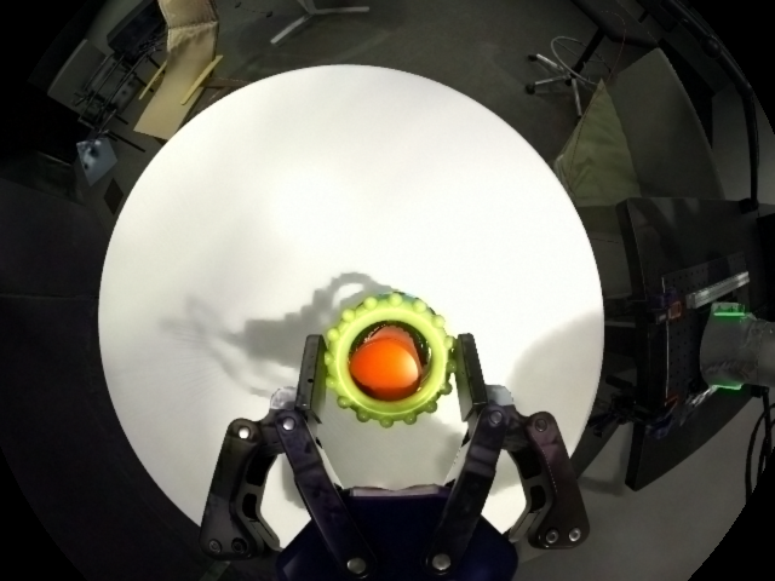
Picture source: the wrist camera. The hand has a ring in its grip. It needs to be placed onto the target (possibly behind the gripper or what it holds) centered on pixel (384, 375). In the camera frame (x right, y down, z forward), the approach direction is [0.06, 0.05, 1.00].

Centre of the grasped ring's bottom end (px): x=389, y=359
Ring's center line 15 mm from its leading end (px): x=390, y=365
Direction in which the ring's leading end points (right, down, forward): [-0.03, 0.06, 1.00]
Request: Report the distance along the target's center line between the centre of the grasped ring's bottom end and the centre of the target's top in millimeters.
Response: Can't tell exactly from nearly end-on: about 0 to 15 mm. A look from the side would settle it.
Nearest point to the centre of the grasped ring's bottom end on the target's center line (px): x=383, y=377
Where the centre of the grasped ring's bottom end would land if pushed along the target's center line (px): x=390, y=358
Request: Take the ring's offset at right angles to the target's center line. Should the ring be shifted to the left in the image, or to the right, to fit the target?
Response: It should be shifted to the left.
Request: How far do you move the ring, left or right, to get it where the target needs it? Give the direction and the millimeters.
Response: 3 mm left
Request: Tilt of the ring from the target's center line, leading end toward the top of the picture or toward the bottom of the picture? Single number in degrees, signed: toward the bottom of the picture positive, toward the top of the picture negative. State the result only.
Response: 1
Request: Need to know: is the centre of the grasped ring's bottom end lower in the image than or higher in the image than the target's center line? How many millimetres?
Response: Higher, 10 mm
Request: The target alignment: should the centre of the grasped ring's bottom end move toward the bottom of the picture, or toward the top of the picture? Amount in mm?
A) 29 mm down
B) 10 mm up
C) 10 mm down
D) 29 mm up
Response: C
